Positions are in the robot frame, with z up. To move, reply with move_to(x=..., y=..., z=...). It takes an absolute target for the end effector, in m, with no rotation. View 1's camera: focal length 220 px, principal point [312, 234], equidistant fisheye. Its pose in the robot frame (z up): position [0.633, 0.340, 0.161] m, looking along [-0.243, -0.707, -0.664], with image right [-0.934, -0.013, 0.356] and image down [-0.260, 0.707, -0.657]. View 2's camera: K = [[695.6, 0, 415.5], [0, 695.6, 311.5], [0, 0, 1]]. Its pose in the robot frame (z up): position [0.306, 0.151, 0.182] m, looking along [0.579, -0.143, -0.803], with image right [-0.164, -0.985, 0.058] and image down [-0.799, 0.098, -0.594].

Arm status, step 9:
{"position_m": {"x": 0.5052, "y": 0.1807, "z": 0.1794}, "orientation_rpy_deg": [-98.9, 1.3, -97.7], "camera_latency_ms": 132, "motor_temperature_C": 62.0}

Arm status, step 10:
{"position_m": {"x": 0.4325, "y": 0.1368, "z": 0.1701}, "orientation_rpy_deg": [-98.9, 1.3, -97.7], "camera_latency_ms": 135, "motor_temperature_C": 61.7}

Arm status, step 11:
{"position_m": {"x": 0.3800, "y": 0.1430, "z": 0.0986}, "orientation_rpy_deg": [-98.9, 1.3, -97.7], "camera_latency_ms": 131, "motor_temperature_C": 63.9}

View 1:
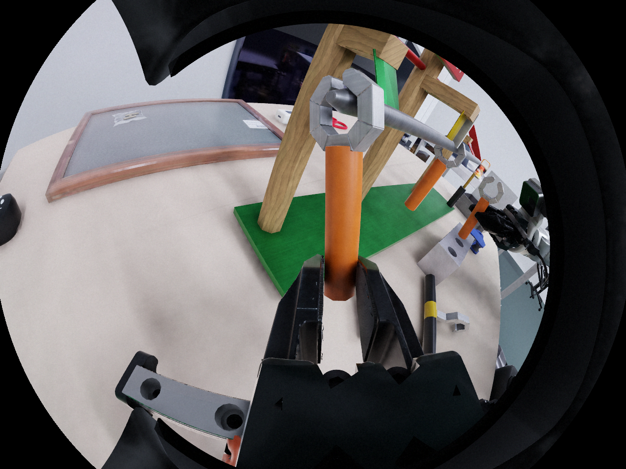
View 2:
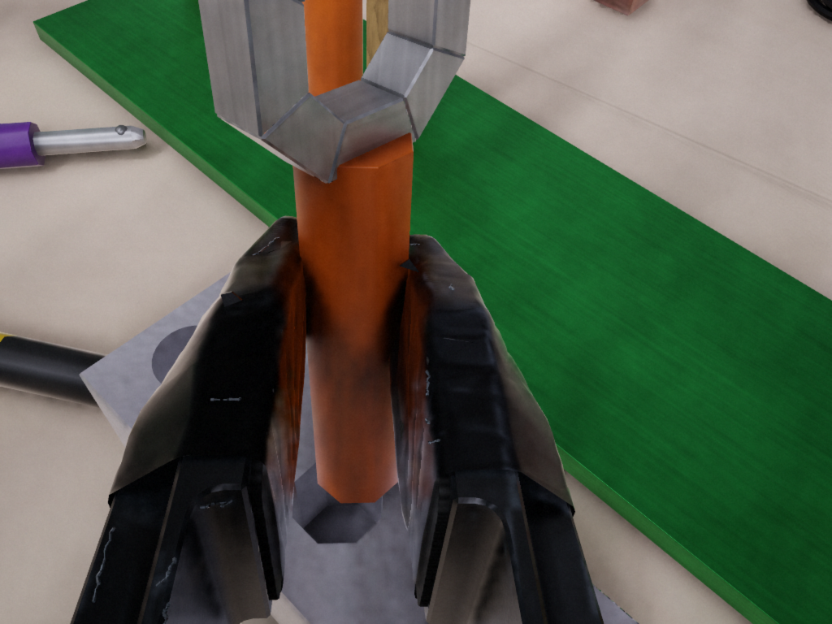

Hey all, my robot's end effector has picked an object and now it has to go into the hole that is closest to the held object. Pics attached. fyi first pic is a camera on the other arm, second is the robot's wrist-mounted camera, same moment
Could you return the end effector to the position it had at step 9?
move_to(x=0.5052, y=0.1807, z=0.1794)
